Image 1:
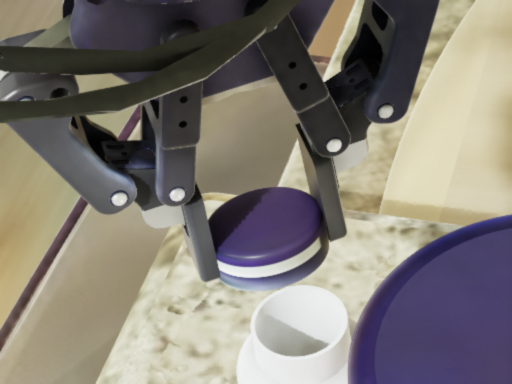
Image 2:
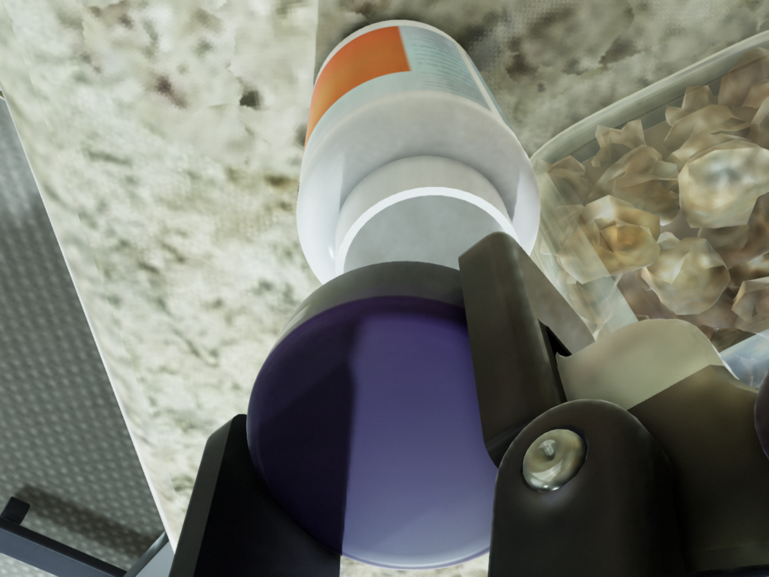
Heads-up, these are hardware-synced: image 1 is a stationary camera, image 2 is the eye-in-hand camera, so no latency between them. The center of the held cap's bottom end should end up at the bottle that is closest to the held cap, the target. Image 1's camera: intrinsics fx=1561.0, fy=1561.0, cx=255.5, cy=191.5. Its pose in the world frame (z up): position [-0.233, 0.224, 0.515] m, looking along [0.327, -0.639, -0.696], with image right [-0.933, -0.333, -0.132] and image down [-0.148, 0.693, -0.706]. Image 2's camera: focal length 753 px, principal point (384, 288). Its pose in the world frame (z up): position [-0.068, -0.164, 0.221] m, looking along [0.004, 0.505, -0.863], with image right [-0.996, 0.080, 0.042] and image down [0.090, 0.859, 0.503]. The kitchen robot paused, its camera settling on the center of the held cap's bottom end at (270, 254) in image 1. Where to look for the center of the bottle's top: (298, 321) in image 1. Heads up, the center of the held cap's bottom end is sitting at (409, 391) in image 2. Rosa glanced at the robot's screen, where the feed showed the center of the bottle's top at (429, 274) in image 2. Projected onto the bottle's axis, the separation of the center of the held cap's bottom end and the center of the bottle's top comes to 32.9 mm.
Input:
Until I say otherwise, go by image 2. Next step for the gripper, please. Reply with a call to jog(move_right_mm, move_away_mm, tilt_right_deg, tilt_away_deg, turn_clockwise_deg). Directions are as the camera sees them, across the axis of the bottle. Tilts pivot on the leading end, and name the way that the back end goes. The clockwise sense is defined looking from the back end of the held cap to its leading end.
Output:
jog(5.9, 0.4, 7, 9, 0)
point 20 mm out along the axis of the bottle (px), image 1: (292, 283)
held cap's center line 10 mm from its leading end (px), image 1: (264, 230)
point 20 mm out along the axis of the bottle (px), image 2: (441, 336)
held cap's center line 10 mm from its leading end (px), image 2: (403, 429)
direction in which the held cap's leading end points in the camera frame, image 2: [0.10, -0.37, 0.92]
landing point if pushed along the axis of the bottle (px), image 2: (396, 277)
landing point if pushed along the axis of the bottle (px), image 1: (282, 318)
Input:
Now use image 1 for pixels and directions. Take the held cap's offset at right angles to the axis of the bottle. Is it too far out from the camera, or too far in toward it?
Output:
Too far out from the camera, 2.6 mm.
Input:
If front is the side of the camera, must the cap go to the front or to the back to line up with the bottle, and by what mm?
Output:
To the front, 2.6 mm.
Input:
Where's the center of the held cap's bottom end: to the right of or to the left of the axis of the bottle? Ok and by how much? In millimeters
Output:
left, 5.3 mm
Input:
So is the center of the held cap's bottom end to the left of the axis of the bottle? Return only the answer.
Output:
yes
